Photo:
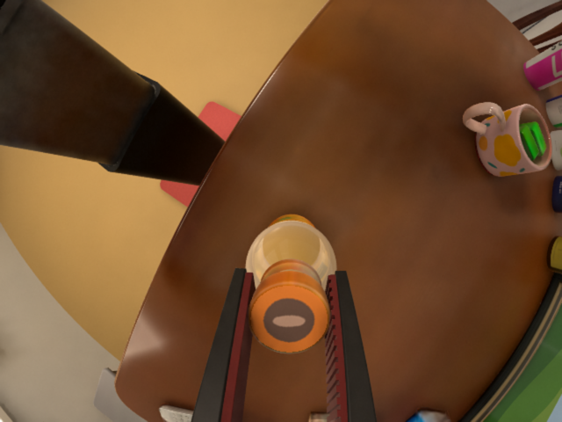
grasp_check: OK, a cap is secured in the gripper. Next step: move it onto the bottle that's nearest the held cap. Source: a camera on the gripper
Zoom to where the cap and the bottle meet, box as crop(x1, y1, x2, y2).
crop(230, 220, 370, 360)
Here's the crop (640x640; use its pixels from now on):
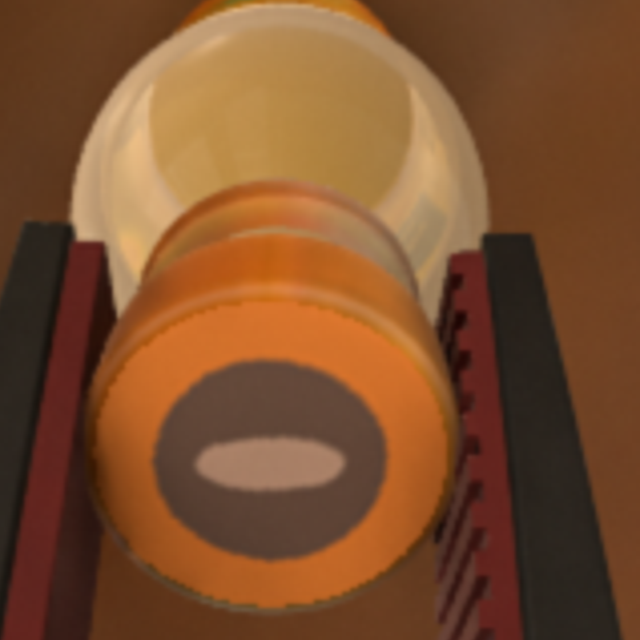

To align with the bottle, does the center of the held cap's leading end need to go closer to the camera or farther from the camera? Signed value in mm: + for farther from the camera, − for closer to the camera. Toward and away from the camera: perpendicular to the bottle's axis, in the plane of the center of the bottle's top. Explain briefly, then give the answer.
Leading end at (273, 397), bottle at (278, 333)
Gap along the axis ≈ 28.8 mm
Pushed straight on, it lands at (275, 299)
Its miss has a component of 33.8 px closer to the camera
Scale that way ≈ 7.93 px/mm
Offset = 33.8 / 7.93 = 4.3 mm
So: 4.3
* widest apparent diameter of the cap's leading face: 347 px
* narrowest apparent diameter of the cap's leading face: 308 px
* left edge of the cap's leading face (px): (99, 391)
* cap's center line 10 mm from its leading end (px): (271, 444)
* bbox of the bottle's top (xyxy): [138, 199, 417, 456]
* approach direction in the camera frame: [0.04, -0.04, 1.00]
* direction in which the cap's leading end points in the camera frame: [0.05, -0.05, 1.00]
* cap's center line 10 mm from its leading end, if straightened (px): (272, 443)
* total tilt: 1°
